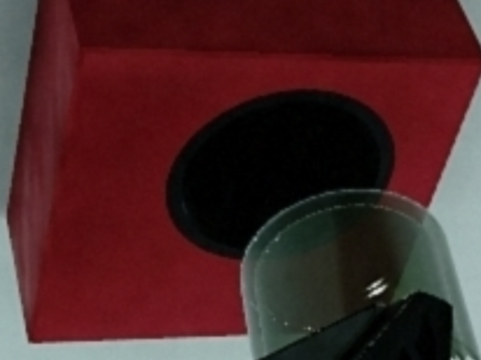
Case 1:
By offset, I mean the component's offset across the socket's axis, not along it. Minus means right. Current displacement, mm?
-3 mm
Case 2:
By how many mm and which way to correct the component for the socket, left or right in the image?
3 mm left
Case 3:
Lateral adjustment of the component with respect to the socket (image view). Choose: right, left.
Left
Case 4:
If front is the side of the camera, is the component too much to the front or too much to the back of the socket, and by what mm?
Too much to the front, 3 mm.
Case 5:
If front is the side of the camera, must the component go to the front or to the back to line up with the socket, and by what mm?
To the back, 3 mm.
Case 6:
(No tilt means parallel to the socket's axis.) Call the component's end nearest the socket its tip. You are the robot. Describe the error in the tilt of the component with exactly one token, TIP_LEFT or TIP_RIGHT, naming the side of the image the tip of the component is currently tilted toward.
TIP_RIGHT
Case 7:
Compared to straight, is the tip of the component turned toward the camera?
No
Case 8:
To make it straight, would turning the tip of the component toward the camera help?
Yes
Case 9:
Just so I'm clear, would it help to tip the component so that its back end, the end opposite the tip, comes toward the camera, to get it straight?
No
